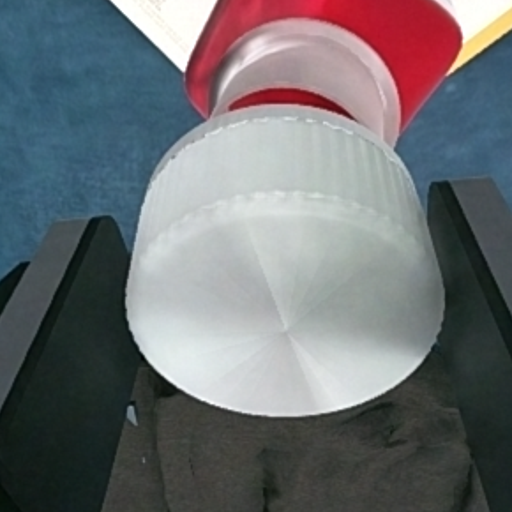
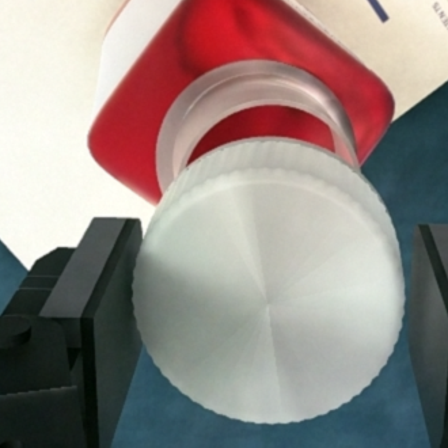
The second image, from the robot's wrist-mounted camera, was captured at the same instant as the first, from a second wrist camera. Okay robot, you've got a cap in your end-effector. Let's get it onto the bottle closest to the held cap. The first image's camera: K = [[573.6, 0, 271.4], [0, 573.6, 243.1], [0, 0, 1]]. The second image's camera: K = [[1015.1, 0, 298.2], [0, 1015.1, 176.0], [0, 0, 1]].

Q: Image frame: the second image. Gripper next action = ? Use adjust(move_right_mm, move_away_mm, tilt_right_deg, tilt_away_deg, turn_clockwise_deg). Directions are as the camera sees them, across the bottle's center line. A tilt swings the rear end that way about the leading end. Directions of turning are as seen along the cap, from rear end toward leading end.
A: adjust(3.7, -2.7, 8, 5, 0)
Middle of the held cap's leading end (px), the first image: (281, 229)
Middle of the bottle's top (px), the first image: (289, 171)
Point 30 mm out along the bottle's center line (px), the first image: (259, 280)
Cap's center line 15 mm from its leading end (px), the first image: (283, 301)
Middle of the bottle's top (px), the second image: (270, 191)
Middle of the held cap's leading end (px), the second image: (273, 258)
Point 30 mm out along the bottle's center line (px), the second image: (296, 252)
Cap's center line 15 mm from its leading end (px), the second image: (270, 294)
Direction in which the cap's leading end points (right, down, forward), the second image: [0.01, -0.28, 0.96]
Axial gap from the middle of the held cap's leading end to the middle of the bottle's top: 22.8 mm
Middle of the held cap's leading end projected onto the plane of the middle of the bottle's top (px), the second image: (256, 211)
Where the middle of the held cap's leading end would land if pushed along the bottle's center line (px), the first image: (300, 152)
